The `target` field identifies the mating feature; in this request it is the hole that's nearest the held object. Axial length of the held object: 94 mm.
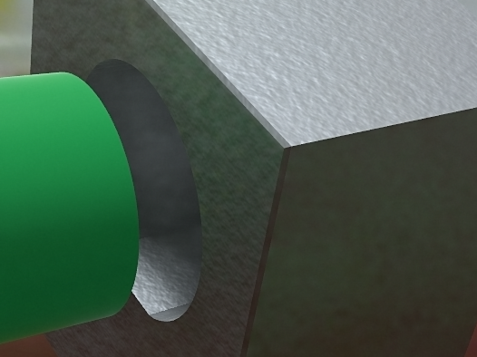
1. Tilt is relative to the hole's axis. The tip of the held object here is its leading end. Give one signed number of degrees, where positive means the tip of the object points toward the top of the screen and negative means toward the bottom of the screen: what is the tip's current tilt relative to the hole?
-2.2
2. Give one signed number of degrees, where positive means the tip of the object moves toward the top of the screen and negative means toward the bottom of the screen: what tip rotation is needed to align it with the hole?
2.2
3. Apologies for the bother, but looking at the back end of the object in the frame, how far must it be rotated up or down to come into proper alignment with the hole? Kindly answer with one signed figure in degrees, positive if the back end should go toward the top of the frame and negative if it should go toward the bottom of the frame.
-2.2°
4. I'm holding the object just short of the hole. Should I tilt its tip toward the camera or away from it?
Toward the camera.
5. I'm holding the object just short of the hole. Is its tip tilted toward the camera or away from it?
Away from the camera.
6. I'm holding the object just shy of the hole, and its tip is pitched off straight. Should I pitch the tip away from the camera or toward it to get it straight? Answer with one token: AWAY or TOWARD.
TOWARD
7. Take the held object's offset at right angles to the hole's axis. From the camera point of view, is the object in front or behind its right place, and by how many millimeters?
In front, 1.4 mm
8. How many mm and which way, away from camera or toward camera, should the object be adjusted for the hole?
1.4 mm away from the camera.
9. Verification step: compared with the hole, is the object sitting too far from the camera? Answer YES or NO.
NO
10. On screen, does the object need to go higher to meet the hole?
No
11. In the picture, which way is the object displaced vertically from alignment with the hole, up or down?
Up
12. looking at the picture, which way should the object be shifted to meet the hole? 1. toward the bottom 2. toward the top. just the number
1
